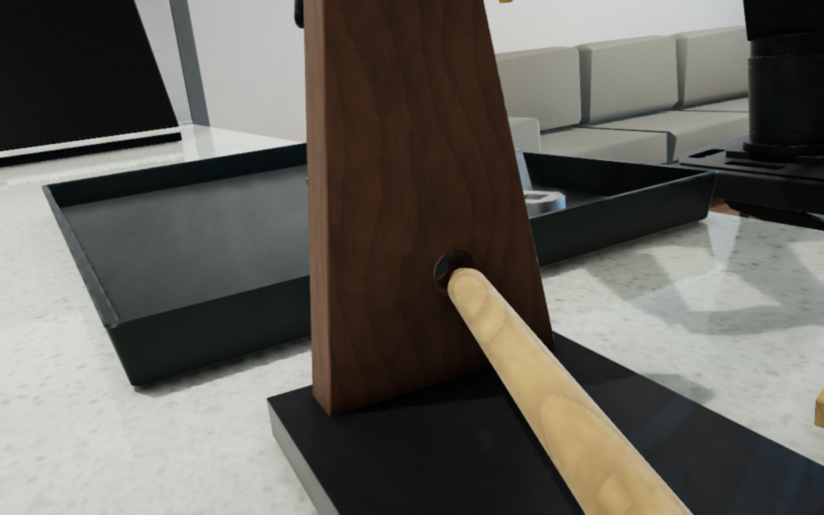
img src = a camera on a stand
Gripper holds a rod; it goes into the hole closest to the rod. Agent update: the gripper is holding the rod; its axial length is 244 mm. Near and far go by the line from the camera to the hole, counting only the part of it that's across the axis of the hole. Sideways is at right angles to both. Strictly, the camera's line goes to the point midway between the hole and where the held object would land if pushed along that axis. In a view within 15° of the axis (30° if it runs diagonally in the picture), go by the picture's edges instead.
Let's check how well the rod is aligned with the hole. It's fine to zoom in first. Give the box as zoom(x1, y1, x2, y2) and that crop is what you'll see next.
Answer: zoom(390, 180, 570, 360)
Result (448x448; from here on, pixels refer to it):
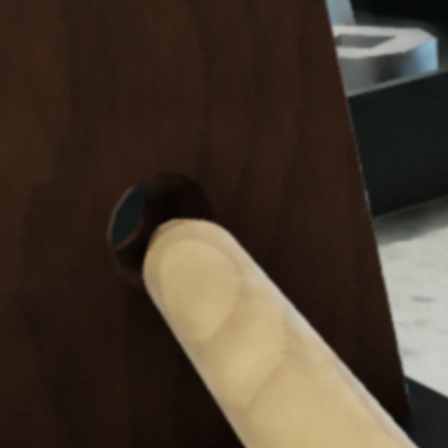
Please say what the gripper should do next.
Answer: Swing the rod's tail end 9° up in the image and 15° away from the camera, pivoting on its leading end. Move the rod 0.0007 m up in the image and 0.0005 m away from the camera. Then push it straight in.
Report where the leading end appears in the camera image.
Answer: [178, 248]
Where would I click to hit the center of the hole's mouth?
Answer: [161, 231]
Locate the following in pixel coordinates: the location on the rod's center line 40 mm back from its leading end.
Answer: [311, 427]
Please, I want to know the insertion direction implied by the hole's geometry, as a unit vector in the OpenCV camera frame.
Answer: [-0.43, -0.21, 0.88]
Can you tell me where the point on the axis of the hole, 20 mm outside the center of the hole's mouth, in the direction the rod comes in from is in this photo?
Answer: [290, 293]
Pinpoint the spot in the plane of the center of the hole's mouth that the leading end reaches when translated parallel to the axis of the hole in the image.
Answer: [153, 236]
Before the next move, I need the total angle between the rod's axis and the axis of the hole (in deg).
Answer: 18°
